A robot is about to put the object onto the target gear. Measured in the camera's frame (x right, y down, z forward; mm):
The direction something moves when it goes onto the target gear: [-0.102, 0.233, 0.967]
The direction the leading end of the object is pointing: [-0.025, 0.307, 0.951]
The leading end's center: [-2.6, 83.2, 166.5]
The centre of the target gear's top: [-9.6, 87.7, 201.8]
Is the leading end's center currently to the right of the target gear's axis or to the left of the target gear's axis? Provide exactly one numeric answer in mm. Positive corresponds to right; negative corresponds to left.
3.3
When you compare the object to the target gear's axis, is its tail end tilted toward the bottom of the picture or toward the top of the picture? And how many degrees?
up, 4°
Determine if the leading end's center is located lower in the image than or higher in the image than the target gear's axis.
lower
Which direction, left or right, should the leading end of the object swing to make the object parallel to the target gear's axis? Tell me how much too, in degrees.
left, 4°
